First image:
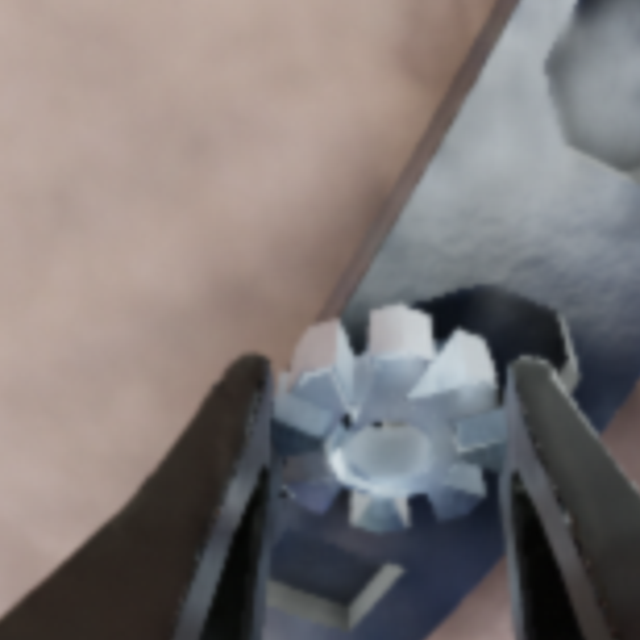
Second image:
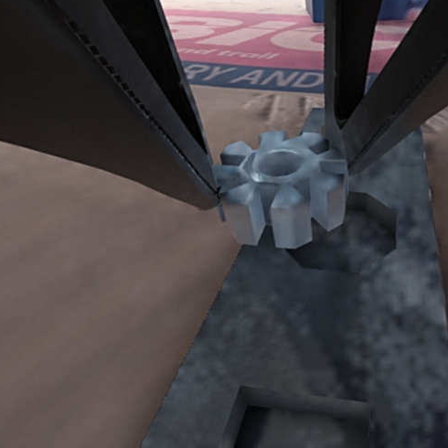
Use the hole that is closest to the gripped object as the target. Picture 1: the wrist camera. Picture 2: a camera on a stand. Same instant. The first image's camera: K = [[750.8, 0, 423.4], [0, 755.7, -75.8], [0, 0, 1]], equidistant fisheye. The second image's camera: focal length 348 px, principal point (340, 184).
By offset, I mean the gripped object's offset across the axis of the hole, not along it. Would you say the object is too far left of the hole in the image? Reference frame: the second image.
Yes
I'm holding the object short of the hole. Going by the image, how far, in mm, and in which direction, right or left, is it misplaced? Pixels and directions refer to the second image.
13.3 mm, left
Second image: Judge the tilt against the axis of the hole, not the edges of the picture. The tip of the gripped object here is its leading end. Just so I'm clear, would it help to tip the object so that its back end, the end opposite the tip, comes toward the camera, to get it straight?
No
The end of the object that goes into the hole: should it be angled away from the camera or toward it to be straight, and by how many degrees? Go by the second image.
Toward the camera, 3°
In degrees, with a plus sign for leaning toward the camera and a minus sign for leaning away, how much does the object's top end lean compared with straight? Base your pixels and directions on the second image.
+3°
